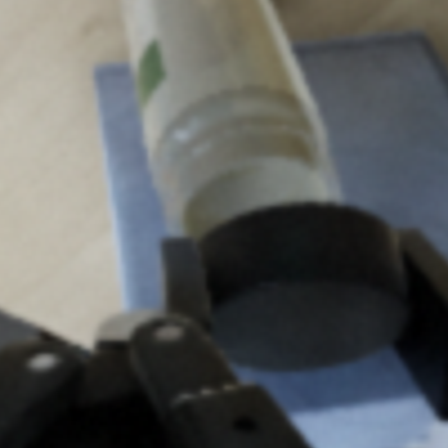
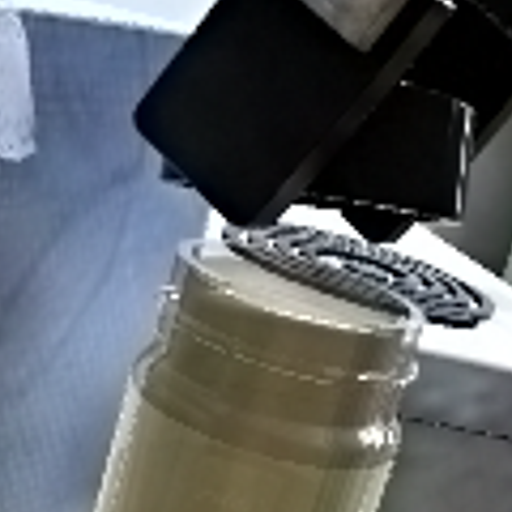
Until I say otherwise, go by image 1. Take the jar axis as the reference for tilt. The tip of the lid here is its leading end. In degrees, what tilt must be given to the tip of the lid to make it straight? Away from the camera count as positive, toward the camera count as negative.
+9°
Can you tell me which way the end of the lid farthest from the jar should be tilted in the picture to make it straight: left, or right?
Right
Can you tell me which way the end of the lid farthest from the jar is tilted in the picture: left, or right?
Left
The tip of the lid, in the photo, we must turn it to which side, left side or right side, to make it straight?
left
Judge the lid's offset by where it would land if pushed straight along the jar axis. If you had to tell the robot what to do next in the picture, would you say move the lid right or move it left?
I'd say move it left.
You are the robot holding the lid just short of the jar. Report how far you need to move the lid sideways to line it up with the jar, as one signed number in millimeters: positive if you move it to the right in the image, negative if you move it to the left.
-4 mm
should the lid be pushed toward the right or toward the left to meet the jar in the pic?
toward the left
